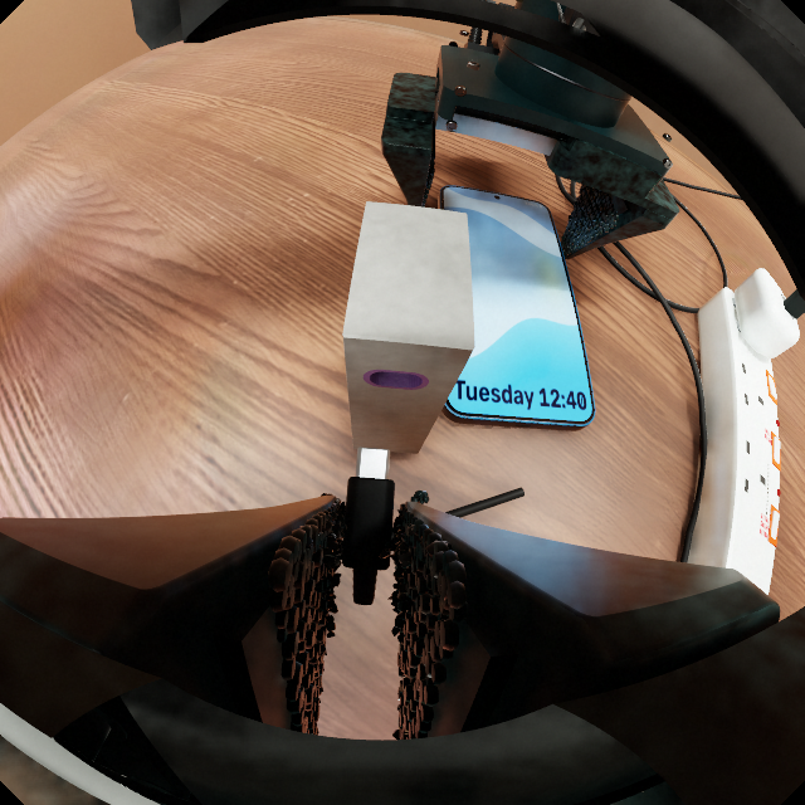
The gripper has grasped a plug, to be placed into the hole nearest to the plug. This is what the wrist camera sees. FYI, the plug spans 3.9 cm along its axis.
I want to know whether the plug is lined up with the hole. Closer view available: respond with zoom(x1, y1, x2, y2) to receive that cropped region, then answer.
zoom(260, 310, 560, 610)
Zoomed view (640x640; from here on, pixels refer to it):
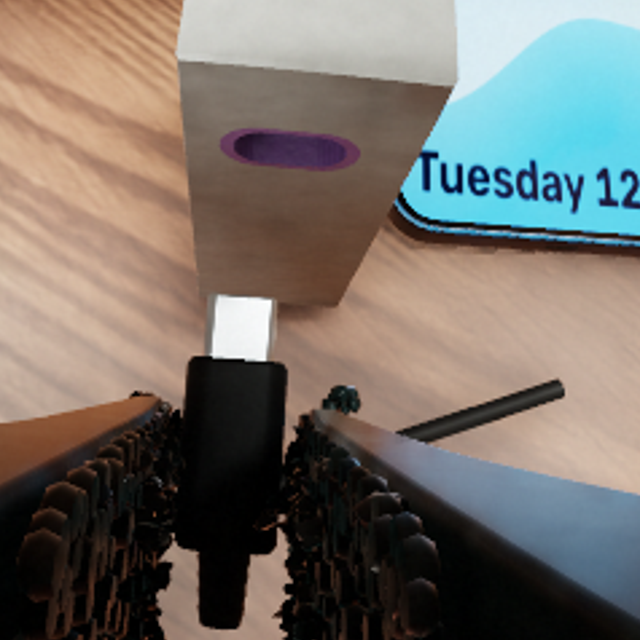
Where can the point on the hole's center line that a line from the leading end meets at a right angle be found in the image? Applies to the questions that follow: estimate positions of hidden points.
(280, 278)
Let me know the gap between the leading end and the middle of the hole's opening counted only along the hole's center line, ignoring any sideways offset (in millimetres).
15.3 mm
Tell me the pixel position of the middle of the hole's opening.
(289, 150)
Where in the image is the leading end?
(243, 296)
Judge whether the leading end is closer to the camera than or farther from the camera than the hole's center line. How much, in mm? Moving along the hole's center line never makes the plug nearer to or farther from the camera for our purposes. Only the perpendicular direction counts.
Farther, 8.6 mm
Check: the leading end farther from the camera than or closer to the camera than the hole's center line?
Farther
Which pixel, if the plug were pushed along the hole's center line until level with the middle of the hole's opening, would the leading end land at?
(253, 177)
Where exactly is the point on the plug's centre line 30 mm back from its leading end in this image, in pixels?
(225, 550)
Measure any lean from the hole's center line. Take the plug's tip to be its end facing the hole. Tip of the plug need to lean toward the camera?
No
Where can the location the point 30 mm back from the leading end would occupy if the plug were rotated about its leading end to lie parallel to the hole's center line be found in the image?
(223, 553)
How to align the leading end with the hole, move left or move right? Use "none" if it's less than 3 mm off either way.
Right
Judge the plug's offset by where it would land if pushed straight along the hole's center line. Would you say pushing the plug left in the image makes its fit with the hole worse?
Yes
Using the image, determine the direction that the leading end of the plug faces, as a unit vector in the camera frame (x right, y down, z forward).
[0.06, -0.96, 0.29]
